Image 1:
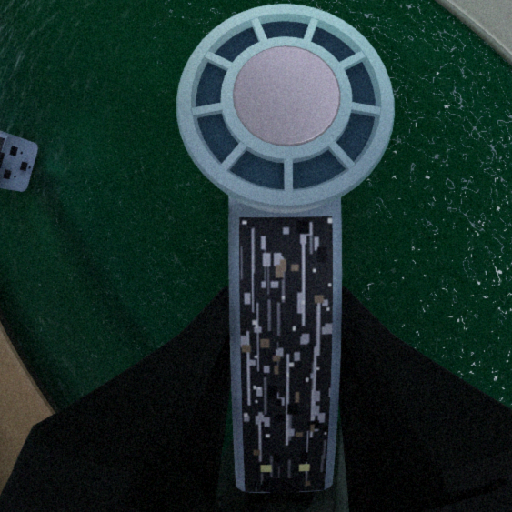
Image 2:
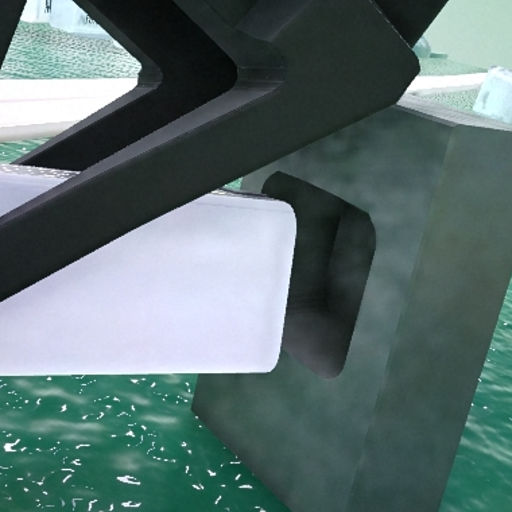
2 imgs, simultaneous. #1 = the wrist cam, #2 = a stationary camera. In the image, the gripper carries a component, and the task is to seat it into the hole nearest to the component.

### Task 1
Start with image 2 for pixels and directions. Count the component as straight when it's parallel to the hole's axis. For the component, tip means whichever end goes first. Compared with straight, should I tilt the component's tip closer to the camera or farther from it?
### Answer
Farther from the camera.
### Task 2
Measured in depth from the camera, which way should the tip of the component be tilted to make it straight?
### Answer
Away from the camera
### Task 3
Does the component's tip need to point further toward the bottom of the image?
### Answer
No
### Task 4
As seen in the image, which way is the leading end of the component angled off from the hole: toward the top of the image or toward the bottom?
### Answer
bottom
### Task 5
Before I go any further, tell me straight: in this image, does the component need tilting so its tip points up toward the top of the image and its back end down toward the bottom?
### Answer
Yes
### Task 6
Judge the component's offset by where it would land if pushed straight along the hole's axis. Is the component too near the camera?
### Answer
No
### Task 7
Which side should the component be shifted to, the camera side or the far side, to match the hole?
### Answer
The camera side, 7 mm.
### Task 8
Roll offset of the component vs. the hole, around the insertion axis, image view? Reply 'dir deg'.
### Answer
ccw 11
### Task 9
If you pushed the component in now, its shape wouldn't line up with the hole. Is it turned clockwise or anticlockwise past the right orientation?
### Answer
It's turned anticlockwise past it.
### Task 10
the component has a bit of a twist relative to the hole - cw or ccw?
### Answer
ccw
